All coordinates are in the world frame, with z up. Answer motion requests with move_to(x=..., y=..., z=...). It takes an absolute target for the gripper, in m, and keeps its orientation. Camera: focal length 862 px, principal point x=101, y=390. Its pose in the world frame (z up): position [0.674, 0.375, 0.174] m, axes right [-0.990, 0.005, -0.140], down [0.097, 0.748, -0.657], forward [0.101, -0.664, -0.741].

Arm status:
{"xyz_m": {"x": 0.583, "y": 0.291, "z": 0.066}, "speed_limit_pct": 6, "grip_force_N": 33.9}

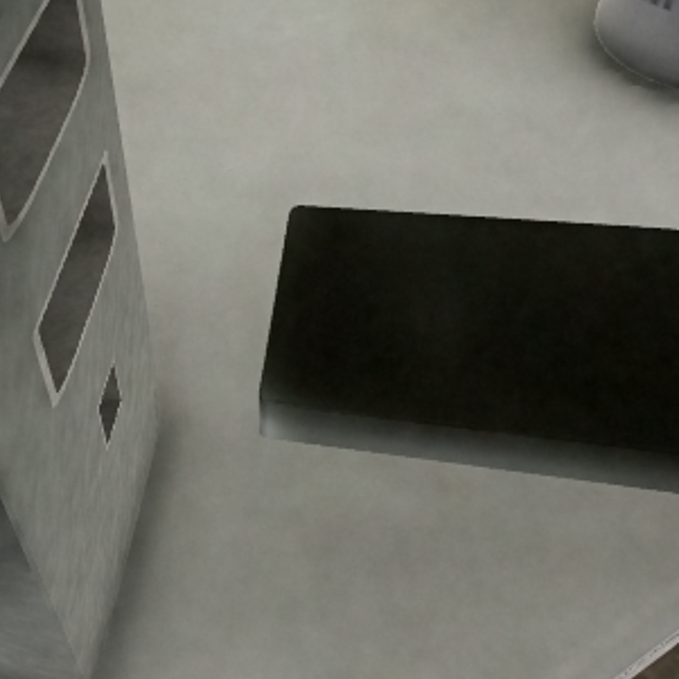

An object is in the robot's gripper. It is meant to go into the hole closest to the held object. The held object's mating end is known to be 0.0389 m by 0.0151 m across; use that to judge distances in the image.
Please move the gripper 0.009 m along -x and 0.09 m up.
move_to(x=0.574, y=0.291, z=0.156)
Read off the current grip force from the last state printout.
33.9 N
